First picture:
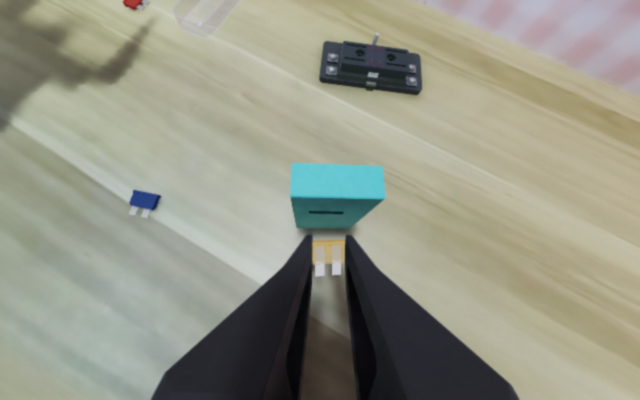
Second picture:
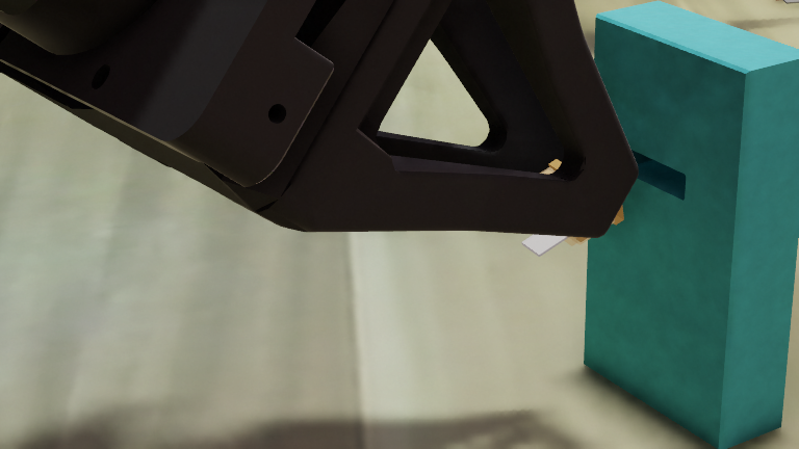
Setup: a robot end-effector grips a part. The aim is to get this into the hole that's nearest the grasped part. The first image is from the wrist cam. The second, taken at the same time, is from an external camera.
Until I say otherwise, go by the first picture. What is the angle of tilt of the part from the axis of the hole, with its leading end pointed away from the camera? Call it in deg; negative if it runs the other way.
-17
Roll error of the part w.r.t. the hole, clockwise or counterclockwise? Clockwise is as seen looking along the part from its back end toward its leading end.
Clockwise
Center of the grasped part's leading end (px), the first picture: (328, 240)
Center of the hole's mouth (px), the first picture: (326, 212)
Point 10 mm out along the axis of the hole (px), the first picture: (326, 230)
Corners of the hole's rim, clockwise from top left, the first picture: (308, 211), (344, 211), (343, 214), (308, 213)
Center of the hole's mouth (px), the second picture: (650, 171)
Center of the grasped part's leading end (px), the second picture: (589, 188)
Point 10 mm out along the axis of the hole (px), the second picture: (609, 183)
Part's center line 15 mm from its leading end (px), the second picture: (526, 229)
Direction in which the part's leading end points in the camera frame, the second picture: [0.79, -0.50, 0.36]
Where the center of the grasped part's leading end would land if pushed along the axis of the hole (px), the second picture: (653, 170)
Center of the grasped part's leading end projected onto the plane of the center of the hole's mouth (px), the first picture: (328, 212)
